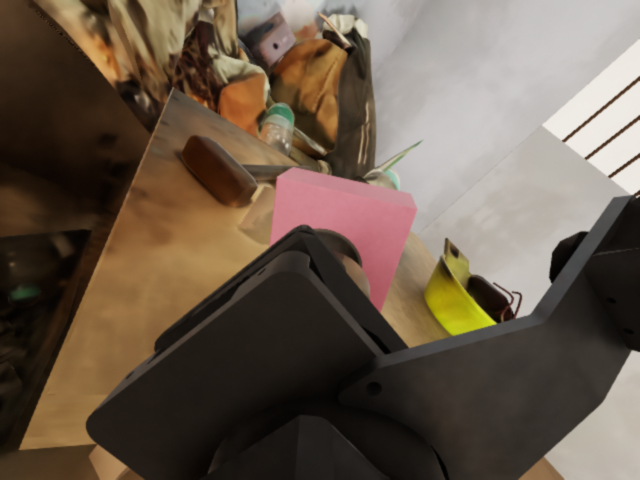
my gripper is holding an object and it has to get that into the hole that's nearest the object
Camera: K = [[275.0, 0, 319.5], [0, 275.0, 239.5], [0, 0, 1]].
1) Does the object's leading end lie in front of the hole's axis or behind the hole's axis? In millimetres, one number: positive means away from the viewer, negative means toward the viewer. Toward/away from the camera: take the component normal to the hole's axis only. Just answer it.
-9.5
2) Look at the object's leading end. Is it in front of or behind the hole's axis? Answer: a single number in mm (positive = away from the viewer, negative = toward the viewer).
-9.5
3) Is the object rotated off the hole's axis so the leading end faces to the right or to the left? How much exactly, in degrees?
1.0° left
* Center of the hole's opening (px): (321, 266)
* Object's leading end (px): (324, 289)
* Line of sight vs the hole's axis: 31.4°
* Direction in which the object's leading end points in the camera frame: [0.17, -0.40, 0.90]
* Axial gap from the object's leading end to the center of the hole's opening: 40.8 mm
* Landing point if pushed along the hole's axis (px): (333, 258)
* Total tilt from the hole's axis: 1.4°
